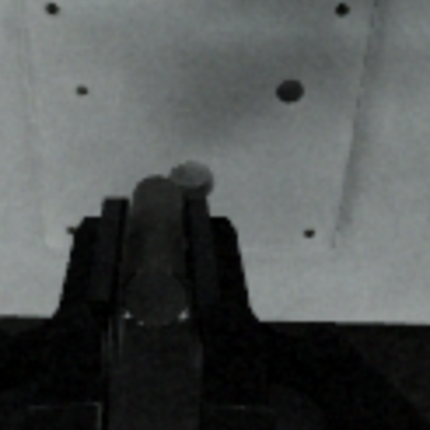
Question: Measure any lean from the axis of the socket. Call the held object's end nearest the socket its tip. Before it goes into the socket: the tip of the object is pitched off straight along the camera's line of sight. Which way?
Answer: Away from the lens

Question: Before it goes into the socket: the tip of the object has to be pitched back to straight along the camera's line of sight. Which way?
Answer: Toward the lens

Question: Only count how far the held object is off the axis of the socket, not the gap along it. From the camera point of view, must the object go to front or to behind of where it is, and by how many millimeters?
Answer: To behind, 10.1 mm

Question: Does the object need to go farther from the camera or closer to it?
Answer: Farther from the camera, by 10.1 mm.

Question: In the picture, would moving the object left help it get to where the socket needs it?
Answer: No

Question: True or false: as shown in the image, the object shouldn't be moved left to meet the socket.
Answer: True

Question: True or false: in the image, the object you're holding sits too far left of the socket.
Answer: True
